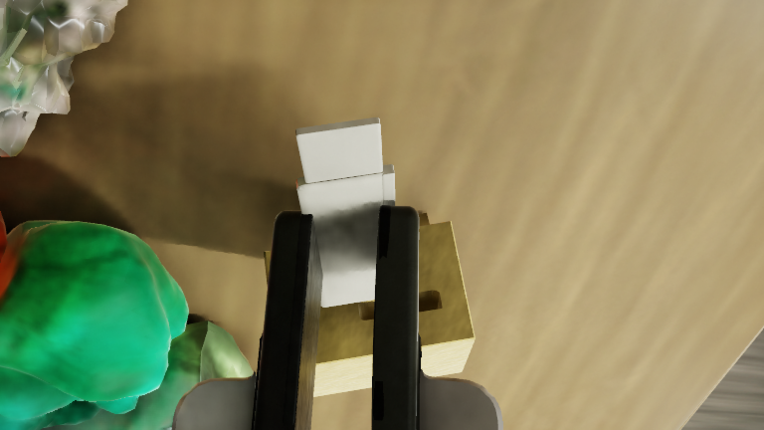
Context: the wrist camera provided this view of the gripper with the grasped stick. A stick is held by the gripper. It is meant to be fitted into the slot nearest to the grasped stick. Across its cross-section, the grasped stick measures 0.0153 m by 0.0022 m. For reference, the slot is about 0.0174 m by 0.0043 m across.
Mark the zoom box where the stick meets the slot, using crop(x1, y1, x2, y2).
crop(270, 100, 580, 410)
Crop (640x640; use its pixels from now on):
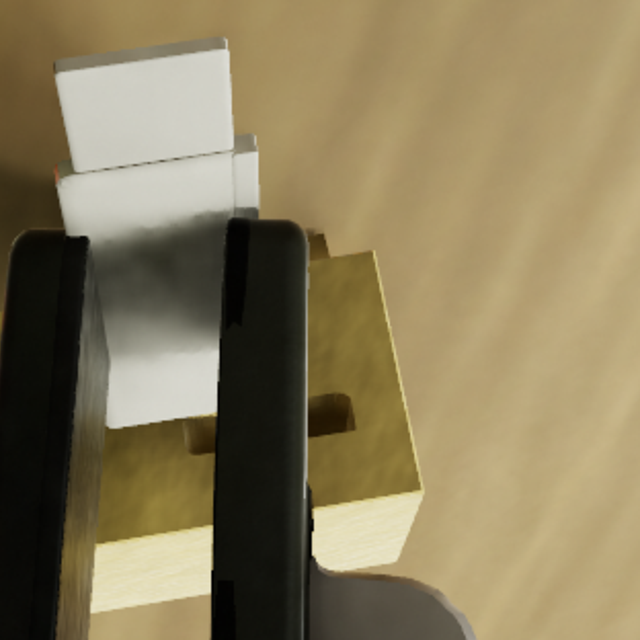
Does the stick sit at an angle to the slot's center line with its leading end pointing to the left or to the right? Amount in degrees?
Left, 1°
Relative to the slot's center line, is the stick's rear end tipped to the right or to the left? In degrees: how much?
Right, 1°
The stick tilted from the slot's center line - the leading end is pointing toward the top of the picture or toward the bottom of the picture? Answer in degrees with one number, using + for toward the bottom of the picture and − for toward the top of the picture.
11
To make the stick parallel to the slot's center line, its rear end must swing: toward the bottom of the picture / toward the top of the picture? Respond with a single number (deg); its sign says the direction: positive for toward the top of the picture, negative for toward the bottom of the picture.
-11
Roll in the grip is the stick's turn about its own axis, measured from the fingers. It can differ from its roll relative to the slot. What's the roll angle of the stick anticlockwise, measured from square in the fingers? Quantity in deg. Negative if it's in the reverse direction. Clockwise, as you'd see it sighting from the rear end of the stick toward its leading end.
11
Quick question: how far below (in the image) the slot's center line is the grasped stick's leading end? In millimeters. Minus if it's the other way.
0
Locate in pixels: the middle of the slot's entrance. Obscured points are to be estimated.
(268, 424)
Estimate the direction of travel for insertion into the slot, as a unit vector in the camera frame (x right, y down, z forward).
[0.04, 0.35, 0.94]
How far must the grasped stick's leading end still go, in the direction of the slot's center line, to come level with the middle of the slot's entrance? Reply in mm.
Can't tell exactly when looking along the axis: probably 3 to 20 mm. A look from the side would settle it.
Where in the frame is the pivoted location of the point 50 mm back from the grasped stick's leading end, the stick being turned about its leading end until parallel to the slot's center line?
(134, 230)
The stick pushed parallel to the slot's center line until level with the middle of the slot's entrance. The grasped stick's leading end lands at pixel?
(186, 425)
